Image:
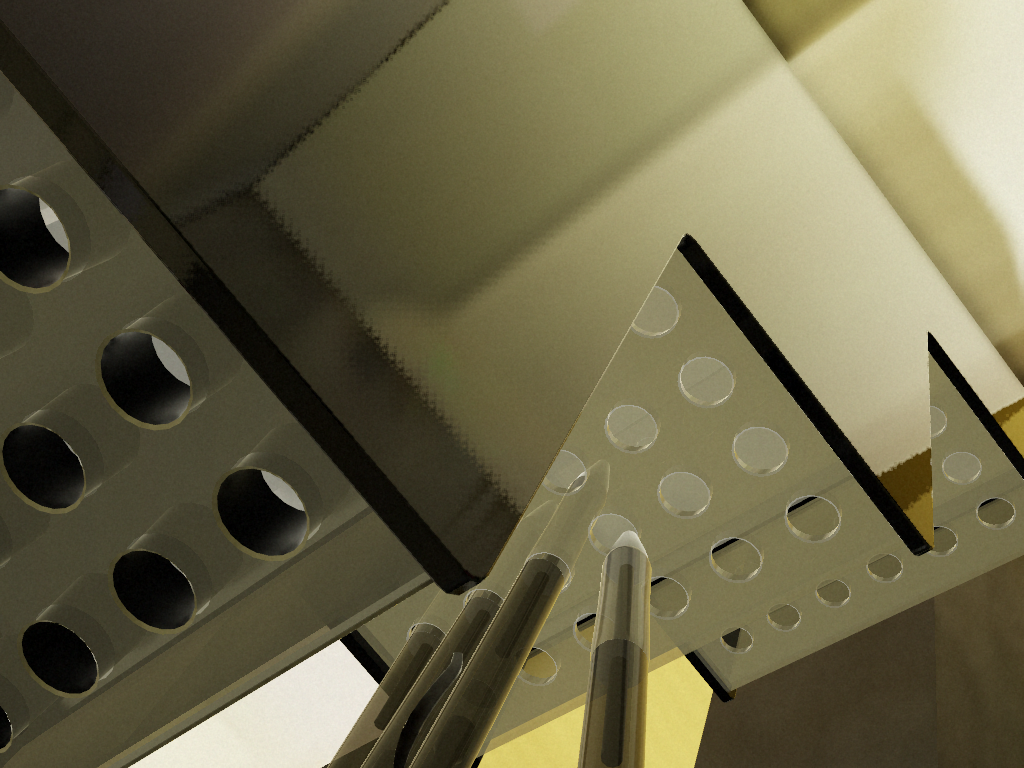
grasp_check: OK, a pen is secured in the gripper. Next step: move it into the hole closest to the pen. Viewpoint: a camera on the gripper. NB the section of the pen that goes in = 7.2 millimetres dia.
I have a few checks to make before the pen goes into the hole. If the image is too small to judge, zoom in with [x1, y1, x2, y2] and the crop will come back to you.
[540, 460, 700, 620]
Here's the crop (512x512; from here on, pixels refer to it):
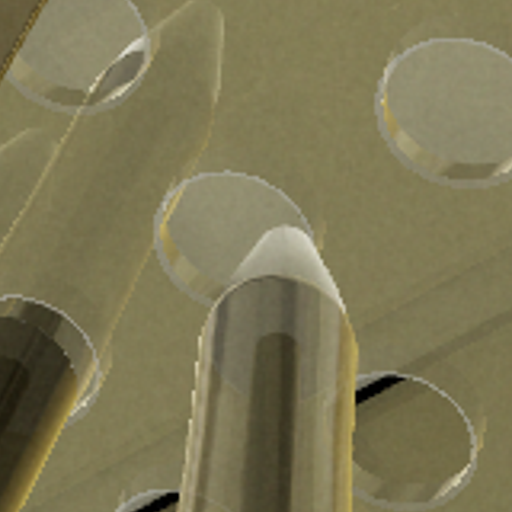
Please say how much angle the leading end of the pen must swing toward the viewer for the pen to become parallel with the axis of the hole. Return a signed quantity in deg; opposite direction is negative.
9
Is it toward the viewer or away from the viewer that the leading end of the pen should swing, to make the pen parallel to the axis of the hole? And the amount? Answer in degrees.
9 degrees toward
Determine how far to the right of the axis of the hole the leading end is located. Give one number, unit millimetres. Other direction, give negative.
3
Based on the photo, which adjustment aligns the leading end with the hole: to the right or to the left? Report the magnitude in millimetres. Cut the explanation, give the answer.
3 mm left
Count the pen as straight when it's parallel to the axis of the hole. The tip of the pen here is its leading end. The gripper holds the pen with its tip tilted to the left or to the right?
The tip is tilted to the left.
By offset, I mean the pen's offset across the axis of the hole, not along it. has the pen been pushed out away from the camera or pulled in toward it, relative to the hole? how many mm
pulled in toward the camera, 3 mm
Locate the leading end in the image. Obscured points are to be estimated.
(286, 244)
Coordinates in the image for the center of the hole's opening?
(234, 242)
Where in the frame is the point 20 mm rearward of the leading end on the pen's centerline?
(276, 373)
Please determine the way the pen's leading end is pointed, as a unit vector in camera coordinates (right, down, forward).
[0.13, -0.31, 0.94]
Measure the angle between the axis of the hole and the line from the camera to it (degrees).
33
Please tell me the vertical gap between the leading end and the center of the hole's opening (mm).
2
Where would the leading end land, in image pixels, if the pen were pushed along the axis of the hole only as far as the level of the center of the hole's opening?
(293, 228)
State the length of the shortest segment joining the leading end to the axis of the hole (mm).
5
